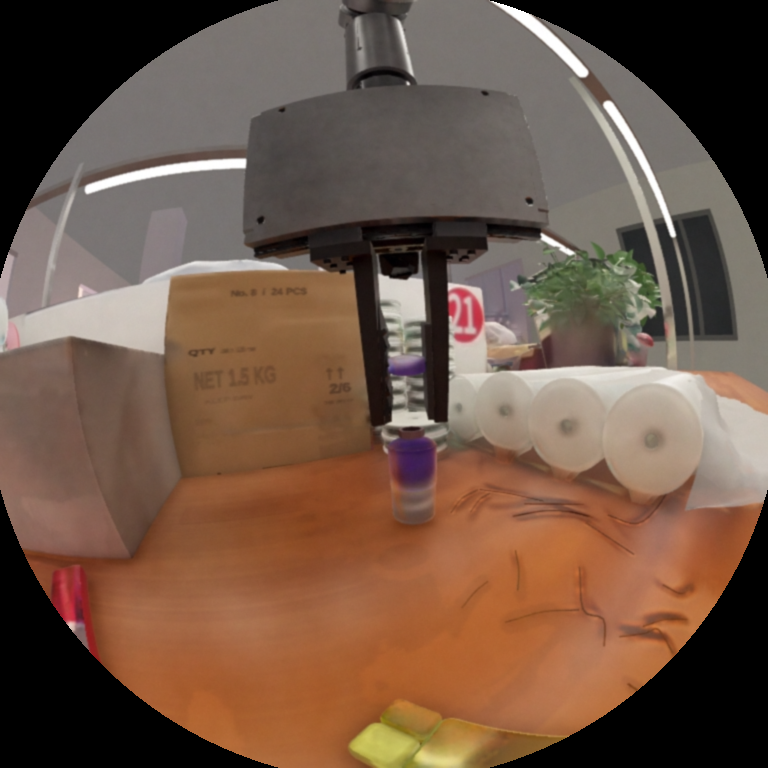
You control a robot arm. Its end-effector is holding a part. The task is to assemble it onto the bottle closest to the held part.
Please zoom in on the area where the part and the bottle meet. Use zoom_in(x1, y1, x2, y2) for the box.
zoom_in(340, 310, 480, 450)
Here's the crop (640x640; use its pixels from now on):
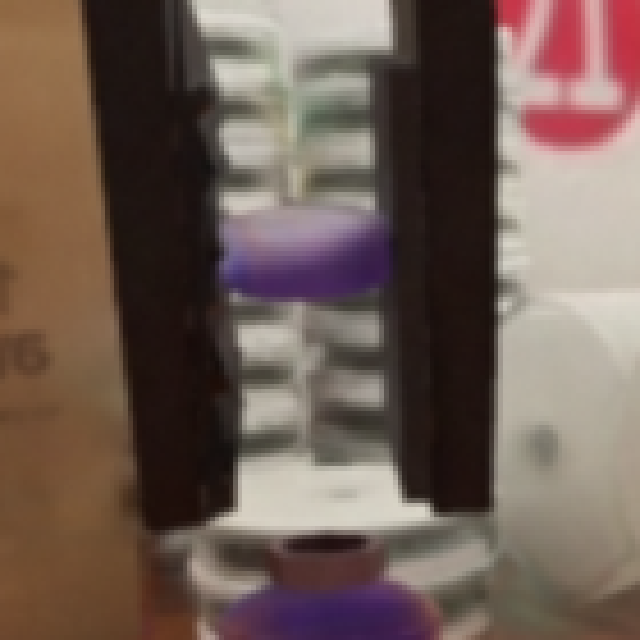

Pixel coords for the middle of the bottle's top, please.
(326, 543)

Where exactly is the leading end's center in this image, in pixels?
(306, 283)

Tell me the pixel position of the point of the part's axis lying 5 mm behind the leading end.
(303, 237)

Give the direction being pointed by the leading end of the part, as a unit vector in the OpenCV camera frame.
[0.08, 0.95, 0.30]

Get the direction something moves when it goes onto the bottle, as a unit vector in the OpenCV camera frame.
[0.06, 1.00, 0.08]

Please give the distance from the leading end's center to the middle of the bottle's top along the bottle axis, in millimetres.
29.7 mm

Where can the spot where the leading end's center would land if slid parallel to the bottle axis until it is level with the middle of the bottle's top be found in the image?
(320, 557)

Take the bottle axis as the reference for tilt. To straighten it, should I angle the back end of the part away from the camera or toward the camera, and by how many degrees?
Away from the camera, 12.9 degrees

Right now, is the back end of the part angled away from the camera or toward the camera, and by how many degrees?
Toward the camera, 12.9 degrees

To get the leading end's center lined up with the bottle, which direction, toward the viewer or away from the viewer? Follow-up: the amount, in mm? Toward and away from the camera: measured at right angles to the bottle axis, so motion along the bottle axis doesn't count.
Away, 6.5 mm

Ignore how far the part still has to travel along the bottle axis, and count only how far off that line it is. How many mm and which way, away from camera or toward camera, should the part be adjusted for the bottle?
6.5 mm away from the camera.
